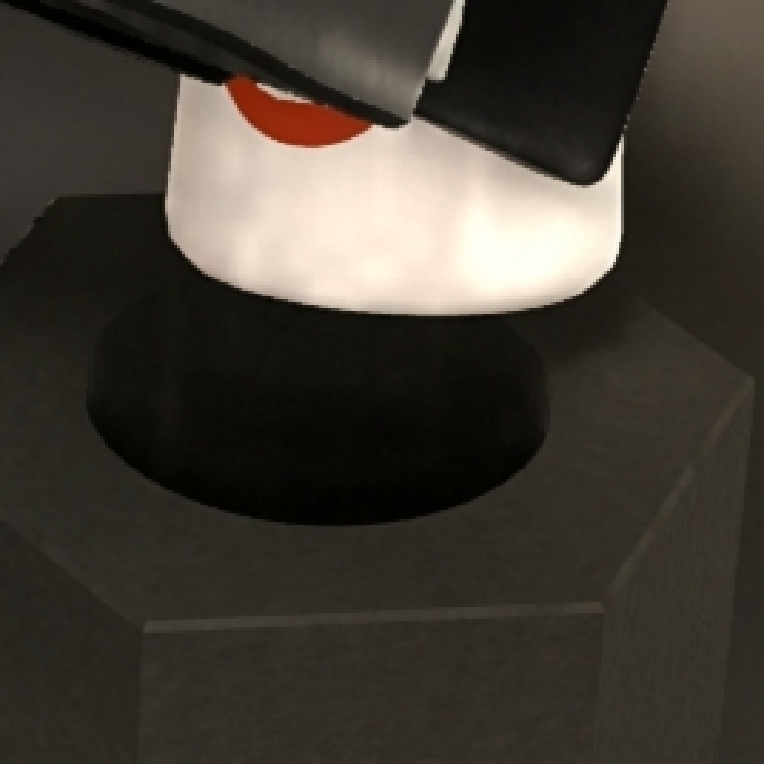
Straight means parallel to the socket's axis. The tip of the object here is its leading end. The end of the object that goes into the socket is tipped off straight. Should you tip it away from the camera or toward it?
away
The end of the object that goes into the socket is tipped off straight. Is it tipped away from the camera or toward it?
toward
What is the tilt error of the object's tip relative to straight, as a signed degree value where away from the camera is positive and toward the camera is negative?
-18°
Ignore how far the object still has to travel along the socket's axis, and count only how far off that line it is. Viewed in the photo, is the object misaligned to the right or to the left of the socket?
Right
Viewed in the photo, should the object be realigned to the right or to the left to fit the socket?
Left
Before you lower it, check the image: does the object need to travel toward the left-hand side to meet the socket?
Yes
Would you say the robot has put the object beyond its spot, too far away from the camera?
Yes
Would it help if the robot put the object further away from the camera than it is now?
No
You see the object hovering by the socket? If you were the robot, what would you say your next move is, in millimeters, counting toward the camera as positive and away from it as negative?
+3 mm
